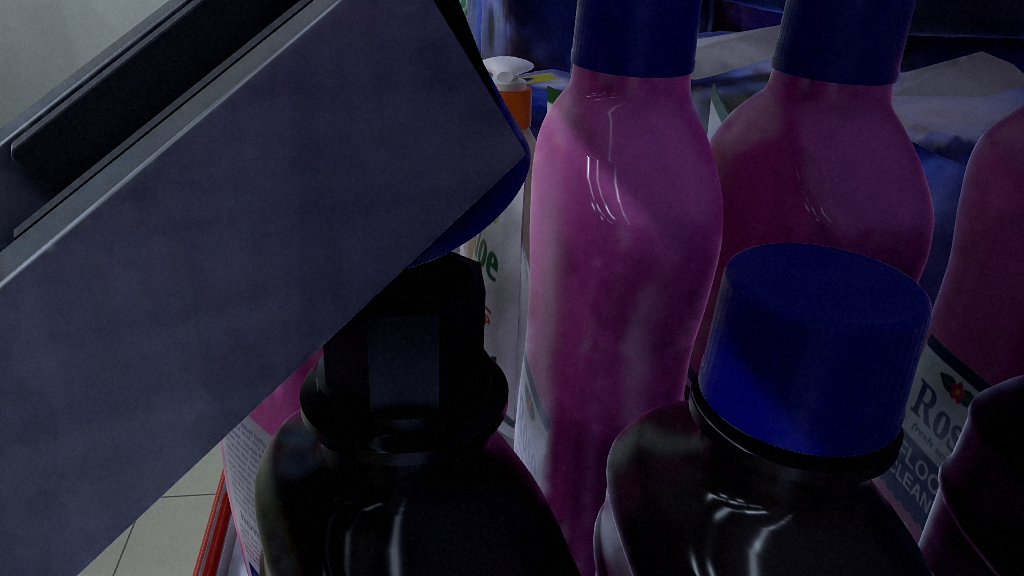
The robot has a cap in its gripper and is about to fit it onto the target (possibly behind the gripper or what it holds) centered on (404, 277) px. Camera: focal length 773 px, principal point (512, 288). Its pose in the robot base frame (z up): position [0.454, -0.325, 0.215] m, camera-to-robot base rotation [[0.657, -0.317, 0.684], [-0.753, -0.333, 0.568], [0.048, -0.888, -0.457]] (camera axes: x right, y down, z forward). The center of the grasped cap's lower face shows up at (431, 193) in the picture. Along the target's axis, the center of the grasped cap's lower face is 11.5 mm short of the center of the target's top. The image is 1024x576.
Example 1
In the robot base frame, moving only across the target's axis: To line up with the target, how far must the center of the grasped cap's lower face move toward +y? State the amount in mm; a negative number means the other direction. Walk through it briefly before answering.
Move to the right ≈ -3.6 mm, along [0.74, -0.68, 0.00]
Move further from the camera ≈ -1.5 mm, along [0.68, 0.74, 0.00]
y: -3.6 × -0.68 + -1.5 × 0.74 = 1.3 mm
Answer: 1.3
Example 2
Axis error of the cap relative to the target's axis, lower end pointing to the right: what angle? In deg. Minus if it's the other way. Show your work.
Lower end at (431, 193)
10 mm back along its center line: (393, 132)
If it were straight, that would be at (431, 117)
The difference has a component of 38.1 px to the left
At about 8.14 px/mm, that's 38.1 / 8.14 = 4.7 mm
Its tail end leans asin(4.7 / 10) = 28° that way, so its lower end points to the right
Answer: 28
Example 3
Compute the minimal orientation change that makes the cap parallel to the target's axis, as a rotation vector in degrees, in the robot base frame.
[10, 29, 0]
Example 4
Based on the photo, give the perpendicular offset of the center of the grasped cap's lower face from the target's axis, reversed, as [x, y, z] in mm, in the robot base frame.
[-3.6, 1.3, 0.0]
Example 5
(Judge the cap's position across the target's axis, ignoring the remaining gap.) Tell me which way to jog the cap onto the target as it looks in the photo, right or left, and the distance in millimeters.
Left, 3.6 millimeters
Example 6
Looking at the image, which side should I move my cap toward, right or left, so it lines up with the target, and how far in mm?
Left, 3.6 mm
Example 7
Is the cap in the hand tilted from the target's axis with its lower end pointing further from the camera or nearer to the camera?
further
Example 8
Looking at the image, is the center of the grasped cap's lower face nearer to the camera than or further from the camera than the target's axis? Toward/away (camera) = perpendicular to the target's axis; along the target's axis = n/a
further
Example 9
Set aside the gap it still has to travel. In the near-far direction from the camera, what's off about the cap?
It's too far from the camera.
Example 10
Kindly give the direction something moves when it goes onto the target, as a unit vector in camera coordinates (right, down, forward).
[-0.05, 0.89, 0.46]
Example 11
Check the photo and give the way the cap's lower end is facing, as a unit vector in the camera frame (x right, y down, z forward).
[0.40, 0.67, 0.63]
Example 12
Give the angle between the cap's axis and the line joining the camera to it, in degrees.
60
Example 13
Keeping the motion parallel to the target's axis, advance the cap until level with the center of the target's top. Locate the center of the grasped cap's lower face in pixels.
(431, 272)
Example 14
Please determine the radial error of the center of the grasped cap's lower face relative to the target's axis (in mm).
3.9
